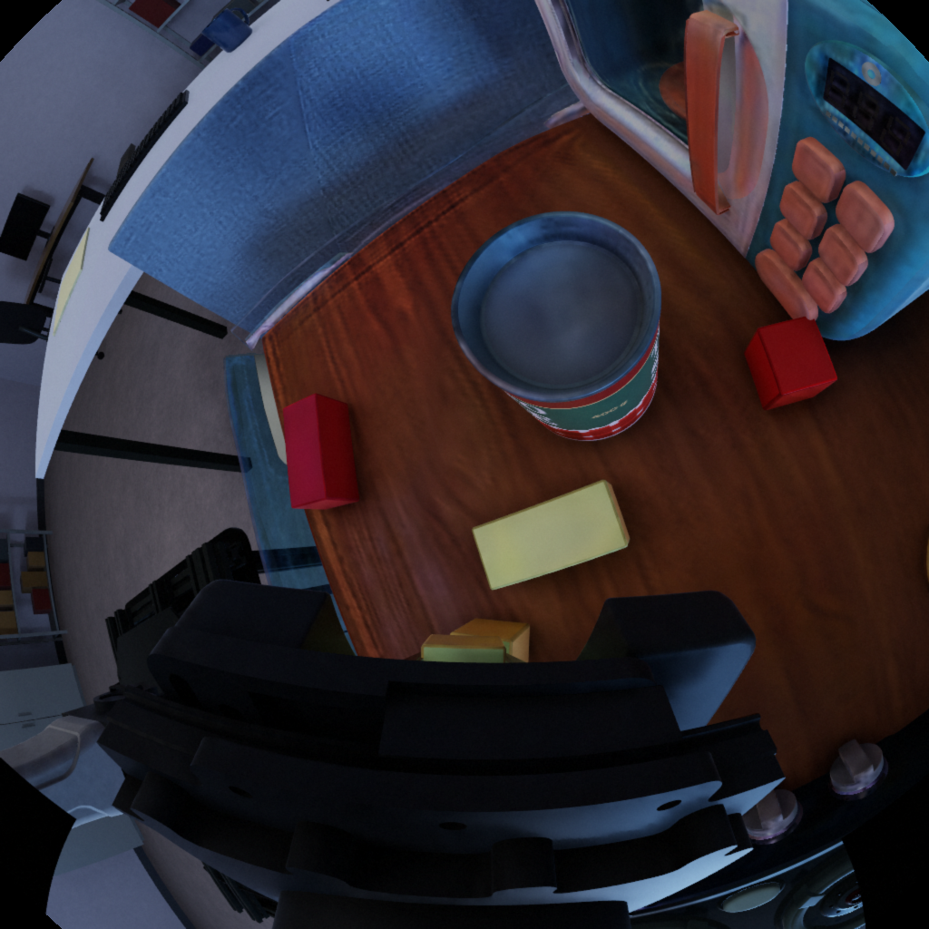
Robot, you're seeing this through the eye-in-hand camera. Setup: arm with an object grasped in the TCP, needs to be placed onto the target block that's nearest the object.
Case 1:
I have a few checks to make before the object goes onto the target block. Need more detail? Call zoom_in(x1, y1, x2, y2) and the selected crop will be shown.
zoom_in(400, 570, 550, 720)
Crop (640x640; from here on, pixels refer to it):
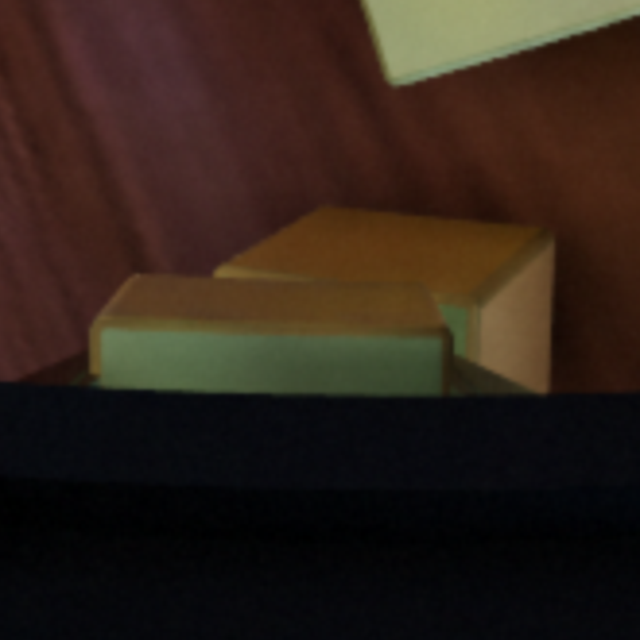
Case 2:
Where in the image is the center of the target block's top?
[338, 412]
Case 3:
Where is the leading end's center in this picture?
[275, 428]
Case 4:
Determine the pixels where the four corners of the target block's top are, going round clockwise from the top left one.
[209, 263], [479, 297], [470, 557], [209, 512]
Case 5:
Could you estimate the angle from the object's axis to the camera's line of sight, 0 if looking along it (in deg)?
13°
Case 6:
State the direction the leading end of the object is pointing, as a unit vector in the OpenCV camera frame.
[0.00, 0.26, 0.97]
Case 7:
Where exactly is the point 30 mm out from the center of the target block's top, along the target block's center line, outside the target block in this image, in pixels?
[210, 518]
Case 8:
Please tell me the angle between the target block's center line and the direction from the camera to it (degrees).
30°
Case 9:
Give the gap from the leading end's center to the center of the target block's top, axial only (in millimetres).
16.3 mm
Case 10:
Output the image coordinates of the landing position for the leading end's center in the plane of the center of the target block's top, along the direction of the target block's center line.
[340, 376]
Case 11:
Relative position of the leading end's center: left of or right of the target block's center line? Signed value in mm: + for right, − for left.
+0.2
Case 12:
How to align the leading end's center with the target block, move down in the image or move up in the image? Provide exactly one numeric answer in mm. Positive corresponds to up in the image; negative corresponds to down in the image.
-4.1
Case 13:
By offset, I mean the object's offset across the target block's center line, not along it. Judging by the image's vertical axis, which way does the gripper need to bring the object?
Down
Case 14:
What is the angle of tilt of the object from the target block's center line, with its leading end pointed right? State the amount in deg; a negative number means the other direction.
-24
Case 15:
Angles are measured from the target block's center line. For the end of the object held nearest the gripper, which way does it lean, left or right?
right
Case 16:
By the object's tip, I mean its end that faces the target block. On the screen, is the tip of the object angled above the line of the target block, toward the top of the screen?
No
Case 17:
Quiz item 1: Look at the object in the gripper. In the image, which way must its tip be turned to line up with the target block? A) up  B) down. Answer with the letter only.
A
